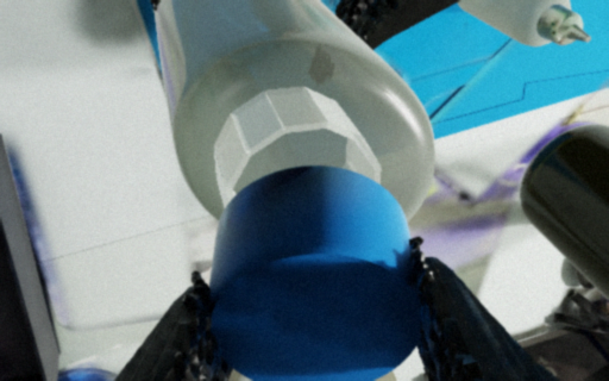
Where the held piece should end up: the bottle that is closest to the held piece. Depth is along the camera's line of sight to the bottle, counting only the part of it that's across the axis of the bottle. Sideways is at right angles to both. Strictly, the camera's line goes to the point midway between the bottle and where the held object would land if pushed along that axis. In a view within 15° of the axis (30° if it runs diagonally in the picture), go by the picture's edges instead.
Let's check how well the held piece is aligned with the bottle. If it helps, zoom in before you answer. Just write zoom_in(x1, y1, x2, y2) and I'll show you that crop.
zoom_in(160, 51, 490, 381)
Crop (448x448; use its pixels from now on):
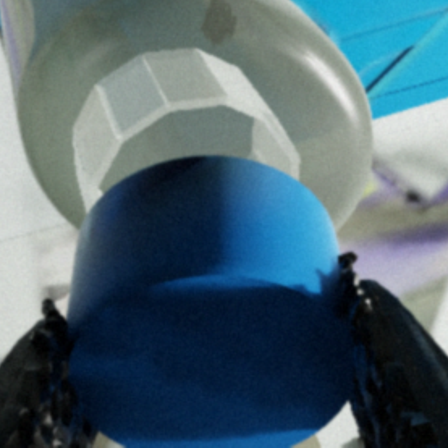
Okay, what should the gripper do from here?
Swing the held piece's rear end 14° to the right, pivoting on its leading end. Move the held piece 2.8 mm to the right and 7.0 mm toward the viewer. Then guide it straight on.
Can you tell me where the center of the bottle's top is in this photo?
(197, 196)
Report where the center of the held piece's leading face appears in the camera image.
(206, 261)
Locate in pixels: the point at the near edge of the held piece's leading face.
(159, 162)
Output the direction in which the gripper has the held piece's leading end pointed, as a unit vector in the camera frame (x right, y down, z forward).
[-0.03, -0.61, 0.79]
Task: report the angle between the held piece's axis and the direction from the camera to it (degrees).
43°
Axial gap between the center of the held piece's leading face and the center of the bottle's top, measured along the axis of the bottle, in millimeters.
6.0 mm
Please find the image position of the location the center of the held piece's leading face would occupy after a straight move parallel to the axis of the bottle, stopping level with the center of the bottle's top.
(196, 238)
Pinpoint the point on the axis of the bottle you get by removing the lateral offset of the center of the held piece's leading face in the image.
(208, 219)
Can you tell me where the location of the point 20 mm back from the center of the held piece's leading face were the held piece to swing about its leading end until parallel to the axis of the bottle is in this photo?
(249, 356)
